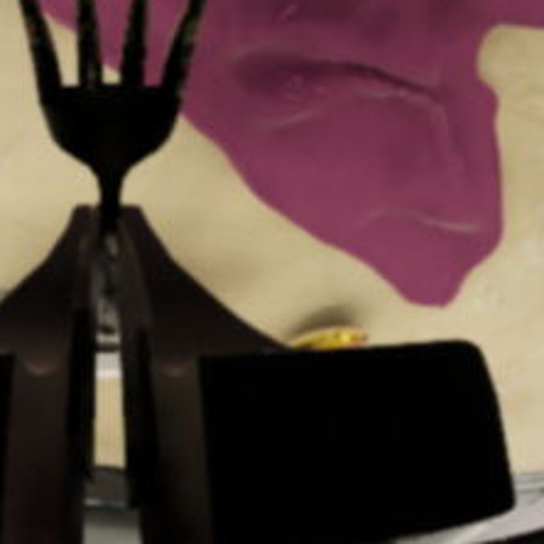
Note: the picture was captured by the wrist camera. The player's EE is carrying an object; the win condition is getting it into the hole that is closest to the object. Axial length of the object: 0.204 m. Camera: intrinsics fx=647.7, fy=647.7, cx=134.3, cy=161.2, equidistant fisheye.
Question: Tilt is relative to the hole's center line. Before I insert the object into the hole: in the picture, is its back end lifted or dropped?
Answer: Lifted
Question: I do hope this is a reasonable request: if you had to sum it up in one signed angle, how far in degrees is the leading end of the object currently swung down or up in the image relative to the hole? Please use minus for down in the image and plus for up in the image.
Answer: -4°
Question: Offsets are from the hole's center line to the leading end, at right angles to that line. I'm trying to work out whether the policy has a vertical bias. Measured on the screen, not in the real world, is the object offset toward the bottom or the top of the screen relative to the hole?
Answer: Top
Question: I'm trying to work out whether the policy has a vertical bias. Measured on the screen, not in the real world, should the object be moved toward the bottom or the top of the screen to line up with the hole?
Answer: Bottom
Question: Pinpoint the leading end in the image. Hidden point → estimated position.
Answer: (109, 335)
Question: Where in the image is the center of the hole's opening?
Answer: (104, 347)
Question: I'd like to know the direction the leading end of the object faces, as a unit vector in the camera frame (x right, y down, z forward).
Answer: [-0.04, 0.46, 0.89]
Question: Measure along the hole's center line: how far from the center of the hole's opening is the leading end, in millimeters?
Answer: Unclear when looking along the axis: roughly 0 to 20 mm. A side view would settle it.
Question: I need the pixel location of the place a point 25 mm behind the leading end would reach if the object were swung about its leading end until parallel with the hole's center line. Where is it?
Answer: (109, 325)
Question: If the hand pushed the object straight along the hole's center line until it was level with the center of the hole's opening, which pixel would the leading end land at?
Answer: (109, 335)
